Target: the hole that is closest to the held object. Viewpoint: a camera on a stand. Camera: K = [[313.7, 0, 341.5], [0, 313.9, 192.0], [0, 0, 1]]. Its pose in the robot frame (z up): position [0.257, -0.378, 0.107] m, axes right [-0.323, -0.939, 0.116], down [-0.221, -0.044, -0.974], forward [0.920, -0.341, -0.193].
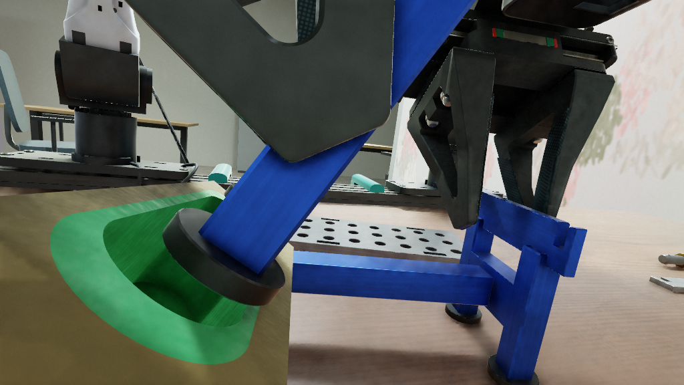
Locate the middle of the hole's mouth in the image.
[221, 236]
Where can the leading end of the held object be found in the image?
[241, 229]
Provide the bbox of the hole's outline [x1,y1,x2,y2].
[104, 196, 269, 324]
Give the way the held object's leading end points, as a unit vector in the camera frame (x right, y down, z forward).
[-0.61, 0.79, -0.03]
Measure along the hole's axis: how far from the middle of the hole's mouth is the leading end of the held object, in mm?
4 mm
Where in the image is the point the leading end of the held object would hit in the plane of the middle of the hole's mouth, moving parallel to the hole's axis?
[231, 241]
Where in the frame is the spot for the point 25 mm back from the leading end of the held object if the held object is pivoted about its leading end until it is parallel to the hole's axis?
[306, 157]
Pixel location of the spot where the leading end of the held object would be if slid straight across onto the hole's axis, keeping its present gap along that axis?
[231, 225]
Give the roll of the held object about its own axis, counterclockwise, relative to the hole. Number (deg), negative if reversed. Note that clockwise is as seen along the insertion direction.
+4
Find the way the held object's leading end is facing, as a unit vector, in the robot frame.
[0.00, 0.55, -0.84]
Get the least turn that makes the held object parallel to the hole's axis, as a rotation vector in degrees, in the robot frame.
[4, 0, 0]
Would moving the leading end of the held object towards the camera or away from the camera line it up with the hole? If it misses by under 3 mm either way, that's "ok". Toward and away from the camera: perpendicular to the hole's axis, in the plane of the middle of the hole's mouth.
ok
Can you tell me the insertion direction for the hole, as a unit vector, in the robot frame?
[0.00, 0.60, -0.80]
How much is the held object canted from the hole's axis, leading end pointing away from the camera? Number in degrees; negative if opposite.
+1
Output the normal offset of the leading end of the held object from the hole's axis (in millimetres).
3
